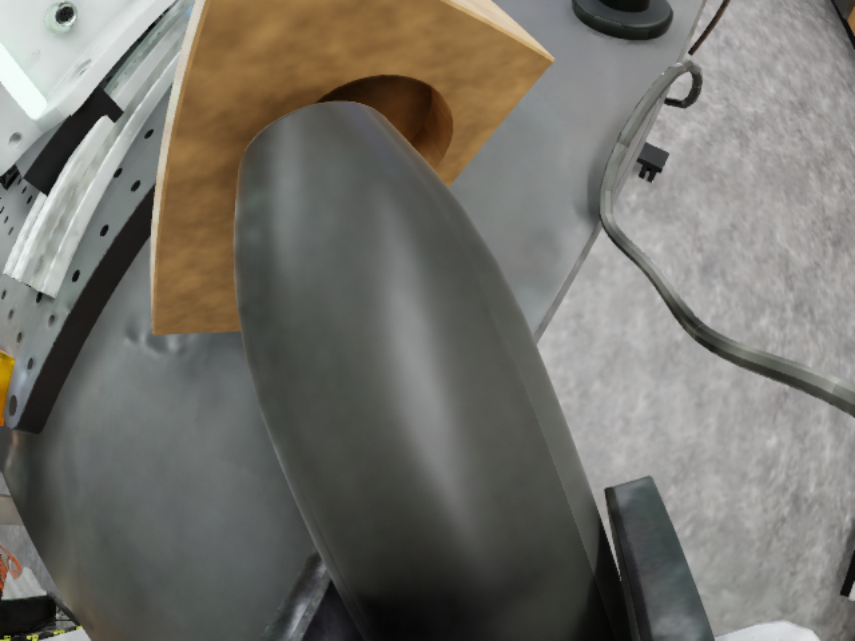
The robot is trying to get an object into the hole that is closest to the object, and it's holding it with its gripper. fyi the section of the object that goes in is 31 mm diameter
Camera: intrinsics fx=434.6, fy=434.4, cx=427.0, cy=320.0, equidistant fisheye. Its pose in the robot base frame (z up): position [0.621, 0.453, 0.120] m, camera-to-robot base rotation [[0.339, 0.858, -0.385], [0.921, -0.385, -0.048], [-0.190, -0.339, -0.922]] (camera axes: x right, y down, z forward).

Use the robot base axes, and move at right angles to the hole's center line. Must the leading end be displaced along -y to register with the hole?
No

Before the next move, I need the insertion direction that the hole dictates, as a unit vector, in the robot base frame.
[-1.00, 0.00, 0.00]

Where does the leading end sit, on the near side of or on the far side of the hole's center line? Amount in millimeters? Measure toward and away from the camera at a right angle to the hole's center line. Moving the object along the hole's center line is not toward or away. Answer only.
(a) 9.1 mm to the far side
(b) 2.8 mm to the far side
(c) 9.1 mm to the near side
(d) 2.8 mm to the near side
c

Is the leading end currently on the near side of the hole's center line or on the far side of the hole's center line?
Near side

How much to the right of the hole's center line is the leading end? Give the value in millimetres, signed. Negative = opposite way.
-9.7

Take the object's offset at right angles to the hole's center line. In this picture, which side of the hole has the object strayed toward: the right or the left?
It has strayed toward the left.

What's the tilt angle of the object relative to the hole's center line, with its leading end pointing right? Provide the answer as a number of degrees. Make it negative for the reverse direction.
-1

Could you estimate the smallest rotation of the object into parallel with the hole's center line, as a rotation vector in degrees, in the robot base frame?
[0, -16, 1]

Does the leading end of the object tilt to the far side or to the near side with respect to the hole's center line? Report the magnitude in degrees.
16° to the near side

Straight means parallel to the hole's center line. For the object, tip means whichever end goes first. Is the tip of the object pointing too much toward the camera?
Yes
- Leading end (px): [312, 147]
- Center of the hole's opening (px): [372, 147]
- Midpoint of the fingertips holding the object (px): [487, 555]
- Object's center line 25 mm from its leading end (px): [362, 286]
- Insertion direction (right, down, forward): [-0.34, -0.86, 0.39]
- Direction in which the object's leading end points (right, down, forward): [-0.37, -0.92, 0.12]
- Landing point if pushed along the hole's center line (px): [308, 131]
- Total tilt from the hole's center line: 16°
